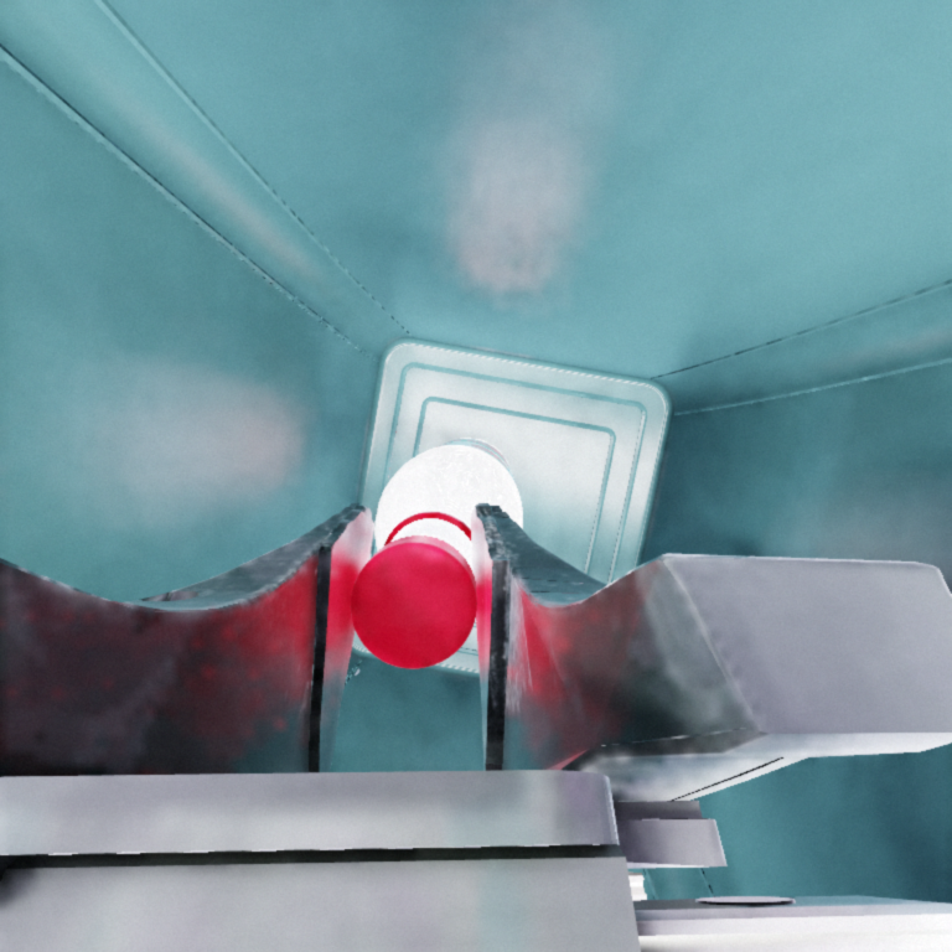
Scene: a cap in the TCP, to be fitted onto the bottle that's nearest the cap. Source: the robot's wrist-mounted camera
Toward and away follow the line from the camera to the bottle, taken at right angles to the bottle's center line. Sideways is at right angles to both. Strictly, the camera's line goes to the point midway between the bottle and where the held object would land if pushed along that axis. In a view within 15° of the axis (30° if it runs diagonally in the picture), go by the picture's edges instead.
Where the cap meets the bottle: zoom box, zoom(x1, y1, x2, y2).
zoom(330, 490, 550, 710)
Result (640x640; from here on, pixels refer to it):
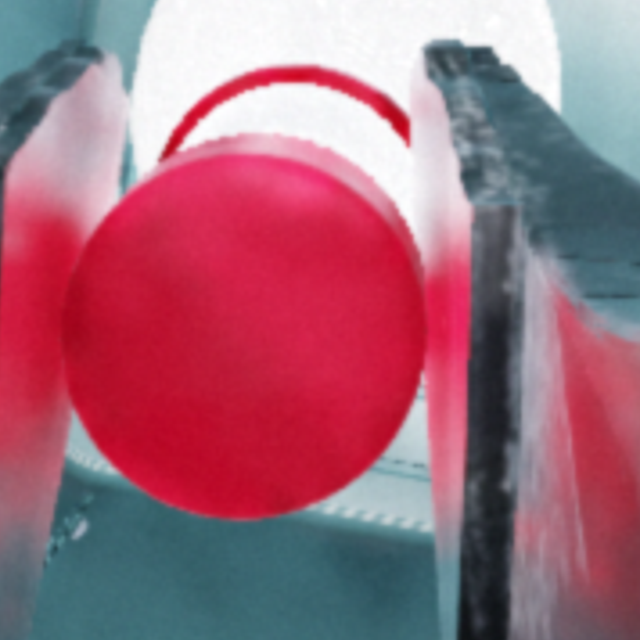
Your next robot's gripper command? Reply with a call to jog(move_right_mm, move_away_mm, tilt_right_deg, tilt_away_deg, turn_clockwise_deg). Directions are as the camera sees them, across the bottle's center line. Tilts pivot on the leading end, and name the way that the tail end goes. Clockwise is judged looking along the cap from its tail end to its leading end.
jog(-0.2, -2.7, -1, 7, 0)
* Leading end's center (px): x=257, y=301
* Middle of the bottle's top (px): x=278, y=249
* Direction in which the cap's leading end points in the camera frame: [-0.02, 0.00, 1.00]
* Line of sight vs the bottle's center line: 19°
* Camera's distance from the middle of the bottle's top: 14.3 cm
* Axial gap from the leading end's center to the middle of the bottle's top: 7.7 mm
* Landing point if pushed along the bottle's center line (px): x=269, y=274
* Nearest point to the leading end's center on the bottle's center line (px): x=266, y=275
